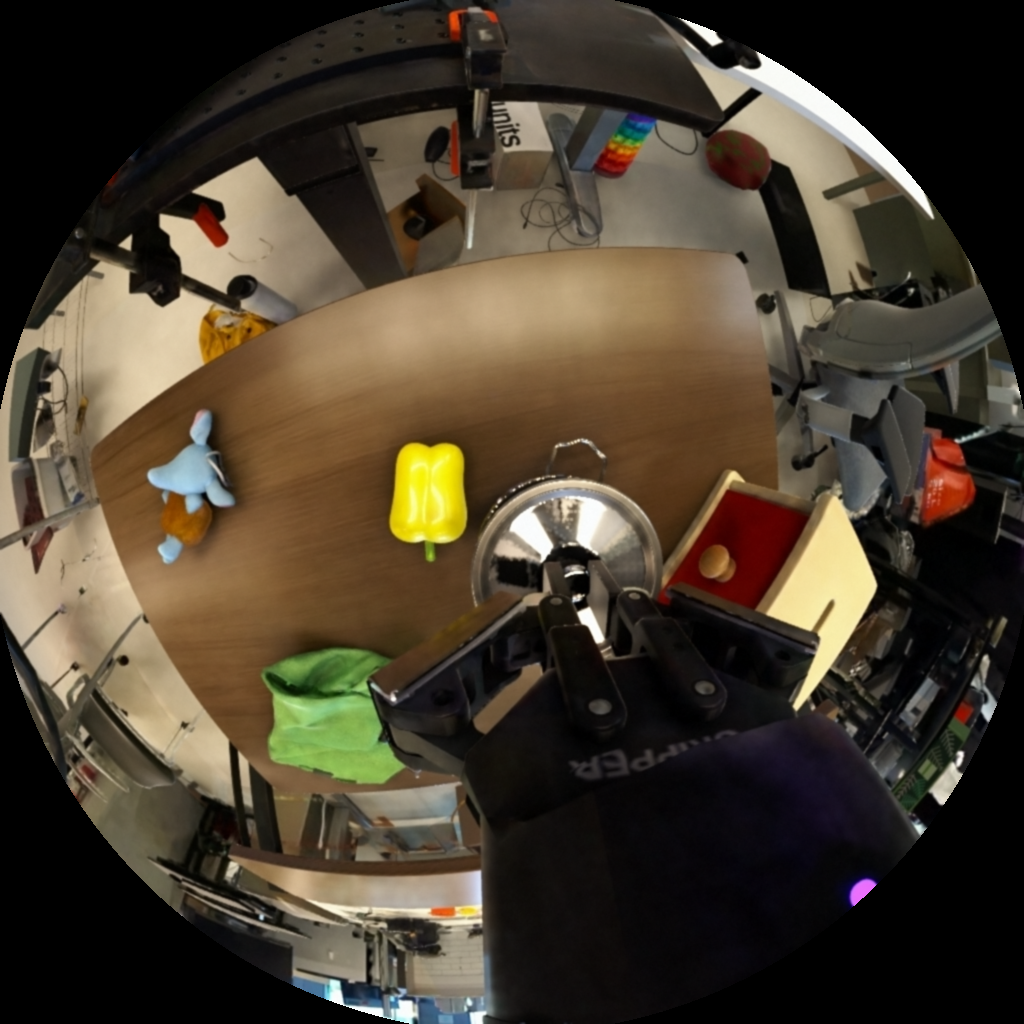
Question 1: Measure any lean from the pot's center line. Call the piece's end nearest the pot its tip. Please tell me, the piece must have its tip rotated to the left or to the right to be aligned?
To the left.

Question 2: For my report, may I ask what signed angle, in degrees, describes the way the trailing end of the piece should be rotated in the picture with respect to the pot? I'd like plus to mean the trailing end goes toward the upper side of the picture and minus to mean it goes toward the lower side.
-11.0°

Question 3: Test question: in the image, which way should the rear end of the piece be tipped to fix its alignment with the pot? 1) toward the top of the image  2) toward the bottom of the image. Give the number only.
2

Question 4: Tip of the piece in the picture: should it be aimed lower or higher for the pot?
higher

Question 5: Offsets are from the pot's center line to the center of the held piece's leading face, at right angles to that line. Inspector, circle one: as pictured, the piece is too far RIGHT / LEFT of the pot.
Left

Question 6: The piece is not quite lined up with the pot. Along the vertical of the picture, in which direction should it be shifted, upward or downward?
Downward

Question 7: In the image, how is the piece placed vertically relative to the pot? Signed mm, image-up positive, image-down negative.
+6 mm
